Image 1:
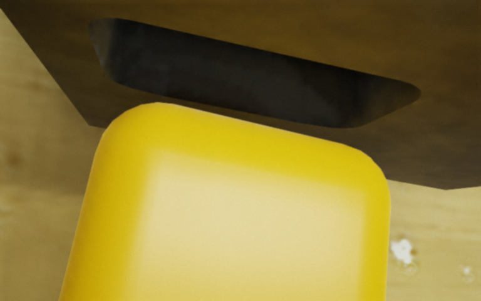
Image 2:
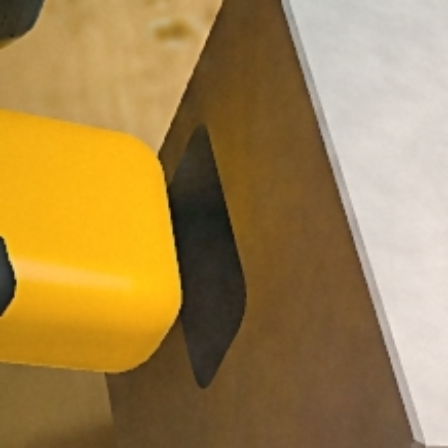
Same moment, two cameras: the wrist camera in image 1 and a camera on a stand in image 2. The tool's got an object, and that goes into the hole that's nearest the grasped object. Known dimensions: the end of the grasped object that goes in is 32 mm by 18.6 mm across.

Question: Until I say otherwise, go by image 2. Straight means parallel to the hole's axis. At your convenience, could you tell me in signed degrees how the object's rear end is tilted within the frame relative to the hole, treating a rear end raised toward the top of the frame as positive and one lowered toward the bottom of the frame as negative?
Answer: +3°

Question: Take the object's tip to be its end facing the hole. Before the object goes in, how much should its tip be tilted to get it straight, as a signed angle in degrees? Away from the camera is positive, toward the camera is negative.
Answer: -2°

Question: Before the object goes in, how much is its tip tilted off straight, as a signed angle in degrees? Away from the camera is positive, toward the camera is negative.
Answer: +2°

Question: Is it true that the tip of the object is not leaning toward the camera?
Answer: Yes

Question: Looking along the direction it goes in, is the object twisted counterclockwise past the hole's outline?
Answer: No.

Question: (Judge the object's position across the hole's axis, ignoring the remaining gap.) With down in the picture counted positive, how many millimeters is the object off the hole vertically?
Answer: 0.8 mm
